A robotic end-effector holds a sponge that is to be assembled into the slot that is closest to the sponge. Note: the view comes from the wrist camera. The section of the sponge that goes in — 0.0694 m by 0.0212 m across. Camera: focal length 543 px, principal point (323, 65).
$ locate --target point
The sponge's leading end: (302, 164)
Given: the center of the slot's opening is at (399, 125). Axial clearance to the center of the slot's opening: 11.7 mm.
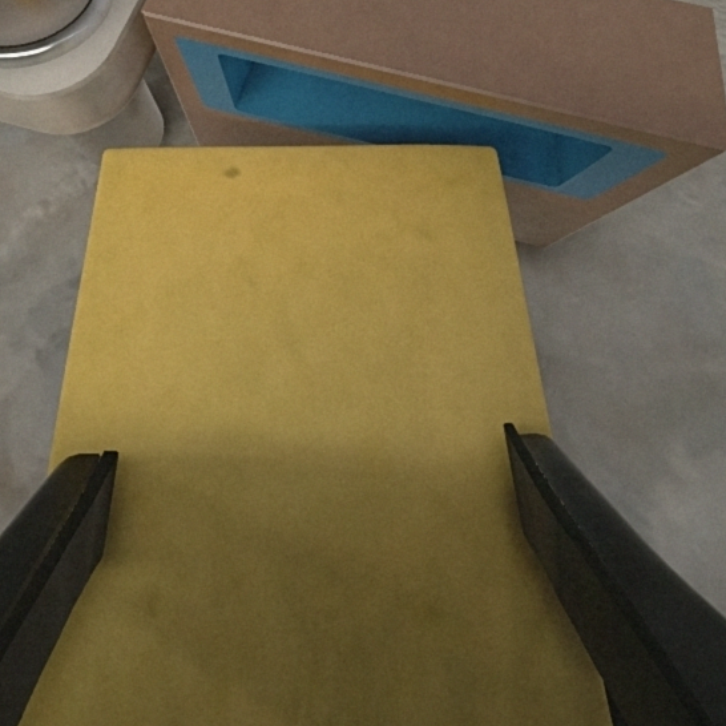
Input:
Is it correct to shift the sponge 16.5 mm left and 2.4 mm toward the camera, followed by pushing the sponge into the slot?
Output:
Not yet. That move goes the wrong way. Swing the sponge's back end 16° left, pivoting on its leading end. Shift the sponge 16.5 mm right and 2.4 mm toward the camera. Then push it straight in.
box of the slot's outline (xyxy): [217, 52, 617, 189]
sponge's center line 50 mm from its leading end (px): (307, 492)
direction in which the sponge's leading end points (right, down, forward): [-0.03, -0.86, 0.51]
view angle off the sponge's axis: 70°
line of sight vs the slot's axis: 65°
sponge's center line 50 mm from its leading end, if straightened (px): (214, 479)
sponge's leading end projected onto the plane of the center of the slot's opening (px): (317, 111)
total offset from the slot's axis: 16.7 mm
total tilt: 16°
